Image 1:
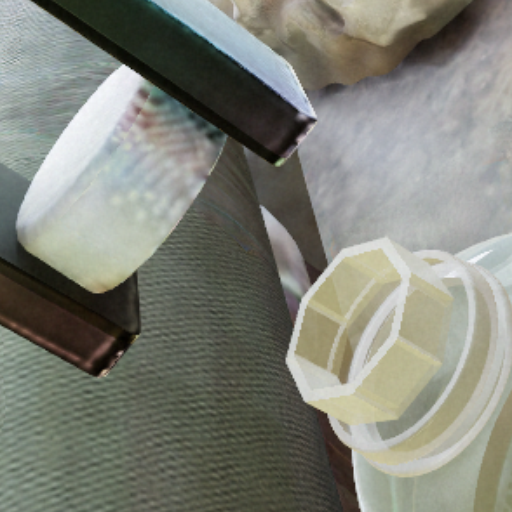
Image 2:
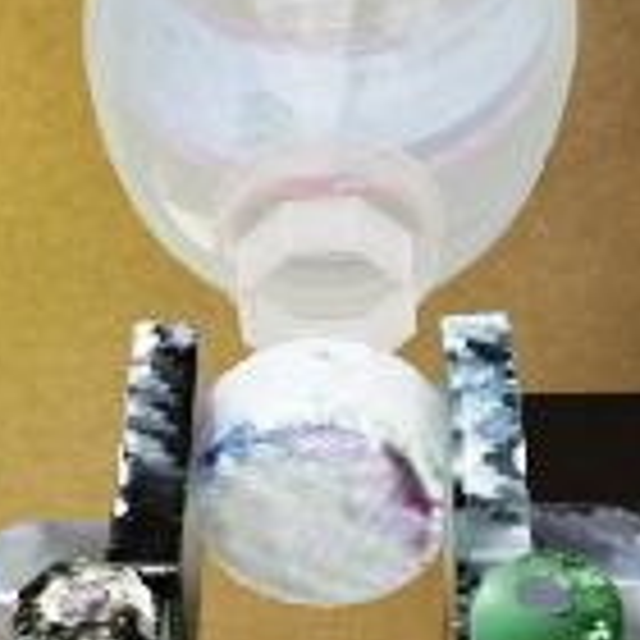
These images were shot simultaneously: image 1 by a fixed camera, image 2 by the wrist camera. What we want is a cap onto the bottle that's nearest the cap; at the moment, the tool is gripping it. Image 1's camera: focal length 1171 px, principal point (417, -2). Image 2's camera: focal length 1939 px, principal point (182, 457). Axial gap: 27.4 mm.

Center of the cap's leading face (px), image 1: (161, 189)
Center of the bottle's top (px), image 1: (346, 317)
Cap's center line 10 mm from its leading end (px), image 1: (89, 142)
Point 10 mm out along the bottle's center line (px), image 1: (286, 282)
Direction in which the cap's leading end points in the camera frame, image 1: [0.73, 0.59, 0.34]
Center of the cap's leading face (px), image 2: (324, 446)
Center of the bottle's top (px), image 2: (326, 309)
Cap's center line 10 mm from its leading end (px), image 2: (322, 507)
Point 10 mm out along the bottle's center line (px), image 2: (326, 370)
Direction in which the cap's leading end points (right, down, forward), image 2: [0.07, -0.60, 0.79]
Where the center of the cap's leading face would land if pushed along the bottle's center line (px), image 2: (325, 270)
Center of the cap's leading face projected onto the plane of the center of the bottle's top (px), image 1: (332, 289)
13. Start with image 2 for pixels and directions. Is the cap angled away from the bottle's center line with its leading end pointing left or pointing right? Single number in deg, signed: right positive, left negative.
0.6
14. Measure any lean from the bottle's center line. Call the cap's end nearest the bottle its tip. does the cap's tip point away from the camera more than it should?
yes
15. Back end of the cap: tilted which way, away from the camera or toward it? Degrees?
Toward the camera, 9.6°
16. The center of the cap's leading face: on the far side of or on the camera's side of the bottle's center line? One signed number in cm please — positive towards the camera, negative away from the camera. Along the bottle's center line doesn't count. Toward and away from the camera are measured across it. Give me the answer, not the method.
0.6
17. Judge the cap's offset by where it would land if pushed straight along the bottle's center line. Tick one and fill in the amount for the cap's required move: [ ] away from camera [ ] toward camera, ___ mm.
Away from camera, 6 mm
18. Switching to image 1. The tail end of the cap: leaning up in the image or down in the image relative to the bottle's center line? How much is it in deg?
Up, 3.0 degrees
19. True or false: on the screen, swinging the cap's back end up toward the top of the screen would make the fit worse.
True
